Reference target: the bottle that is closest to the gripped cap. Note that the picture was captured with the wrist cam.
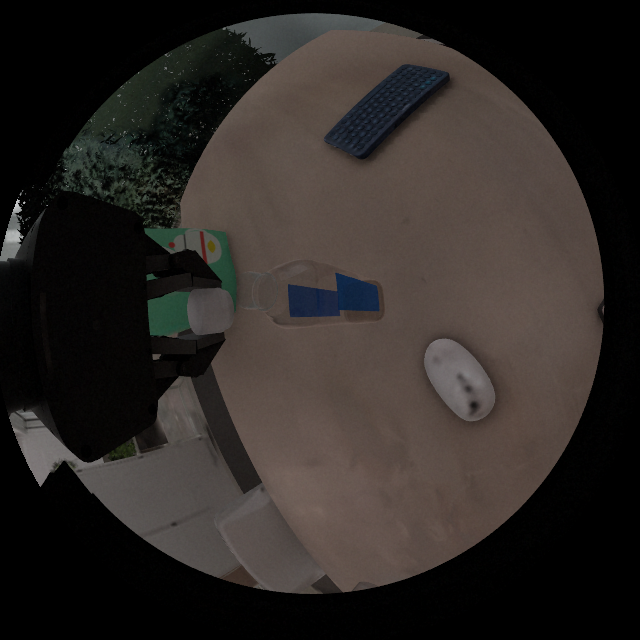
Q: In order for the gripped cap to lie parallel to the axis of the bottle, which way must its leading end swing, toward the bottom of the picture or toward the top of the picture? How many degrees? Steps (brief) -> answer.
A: Leading end at (224, 309)
20 mm back along its center line: (199, 311)
If it were straight, that would be at (200, 309)
The difference has a component of 2.4 px toward the bottom of the picture
At about 1.47 px/mm, that's 2.4 / 1.47 = 1.6 mm
Its back end leans asin(1.6 / 20) = 5° that way, so its leading end points toward the top of the picture
So: down, 5°
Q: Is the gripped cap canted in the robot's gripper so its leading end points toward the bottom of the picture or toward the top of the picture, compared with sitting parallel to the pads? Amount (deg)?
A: up, 1°
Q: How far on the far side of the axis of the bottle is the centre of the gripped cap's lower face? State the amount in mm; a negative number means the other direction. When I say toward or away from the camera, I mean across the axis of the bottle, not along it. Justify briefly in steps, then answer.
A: Leading end at (224, 309), bottle at (246, 290)
Gap along the axis ≈ 7.3 mm
Pushed straight on, it lands at (232, 309)
Its miss has a component of 13.1 px to the far side
Scale that way ≈ 0.76 px/mm
Offset = 13.1 / 0.76 = 17.2 mm
So: 17.2
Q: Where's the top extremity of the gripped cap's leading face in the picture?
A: (224, 289)
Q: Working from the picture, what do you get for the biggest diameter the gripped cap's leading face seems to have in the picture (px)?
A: 40 px
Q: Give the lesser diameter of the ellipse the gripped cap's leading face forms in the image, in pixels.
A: 19 px
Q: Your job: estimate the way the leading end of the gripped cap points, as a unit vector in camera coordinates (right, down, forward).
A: [0.60, -0.10, 0.79]
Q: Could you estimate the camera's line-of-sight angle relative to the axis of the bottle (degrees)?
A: 54°
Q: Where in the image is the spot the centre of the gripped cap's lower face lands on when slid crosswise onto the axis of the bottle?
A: (238, 289)
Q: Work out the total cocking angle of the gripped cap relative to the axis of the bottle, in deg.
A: 5°
